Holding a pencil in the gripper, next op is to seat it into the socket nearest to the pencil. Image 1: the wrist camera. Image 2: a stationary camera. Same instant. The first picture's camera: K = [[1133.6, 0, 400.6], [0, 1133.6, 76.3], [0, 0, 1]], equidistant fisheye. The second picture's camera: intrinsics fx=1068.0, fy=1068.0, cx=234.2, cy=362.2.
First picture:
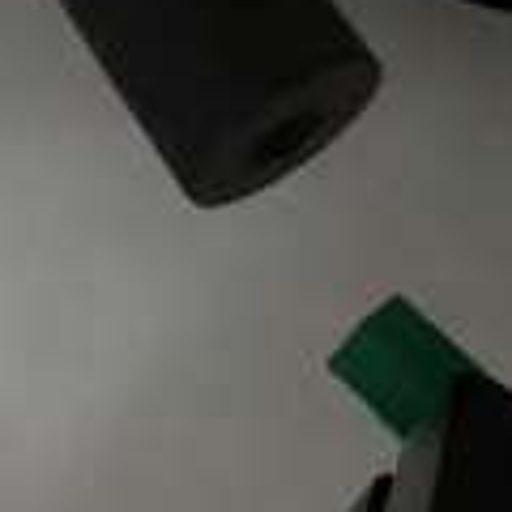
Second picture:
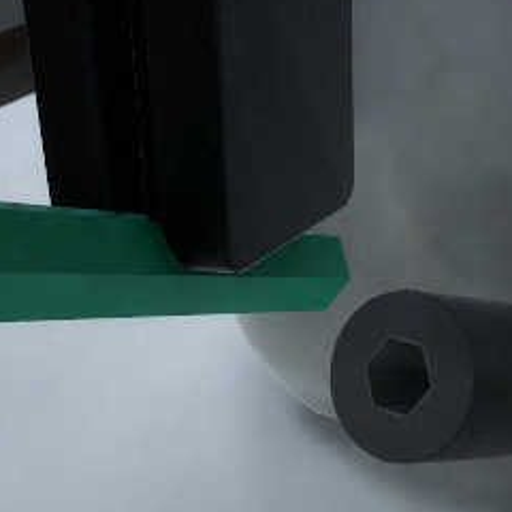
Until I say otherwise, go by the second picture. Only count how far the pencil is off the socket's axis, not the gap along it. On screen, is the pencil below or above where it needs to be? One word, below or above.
above
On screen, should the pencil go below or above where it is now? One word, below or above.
below
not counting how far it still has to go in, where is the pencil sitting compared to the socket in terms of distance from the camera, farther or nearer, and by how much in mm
nearer, 2 mm
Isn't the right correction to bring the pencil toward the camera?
No
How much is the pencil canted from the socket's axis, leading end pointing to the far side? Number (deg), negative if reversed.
10
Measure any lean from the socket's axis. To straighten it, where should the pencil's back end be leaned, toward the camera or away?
It should be leaned away from the camera.
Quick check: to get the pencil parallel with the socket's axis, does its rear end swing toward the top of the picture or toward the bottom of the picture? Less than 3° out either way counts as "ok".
Up
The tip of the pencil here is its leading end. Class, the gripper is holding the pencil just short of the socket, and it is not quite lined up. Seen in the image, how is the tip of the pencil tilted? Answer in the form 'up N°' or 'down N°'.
up 4°
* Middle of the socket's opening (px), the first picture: (288,137)
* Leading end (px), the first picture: (361,332)
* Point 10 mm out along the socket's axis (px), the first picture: (357,232)
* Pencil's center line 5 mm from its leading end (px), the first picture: (412,380)
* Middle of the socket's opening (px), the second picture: (397,376)
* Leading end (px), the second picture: (316,269)
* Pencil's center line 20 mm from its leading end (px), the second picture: (198,266)
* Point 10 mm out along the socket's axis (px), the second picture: (343,375)
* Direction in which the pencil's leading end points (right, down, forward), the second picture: [0.55, -0.06, 0.83]
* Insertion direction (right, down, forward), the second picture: [0.69, 0.02, 0.73]
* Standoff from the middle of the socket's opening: 18 mm
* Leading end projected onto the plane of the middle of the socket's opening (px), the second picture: (419,283)
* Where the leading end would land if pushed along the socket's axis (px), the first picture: (222,137)
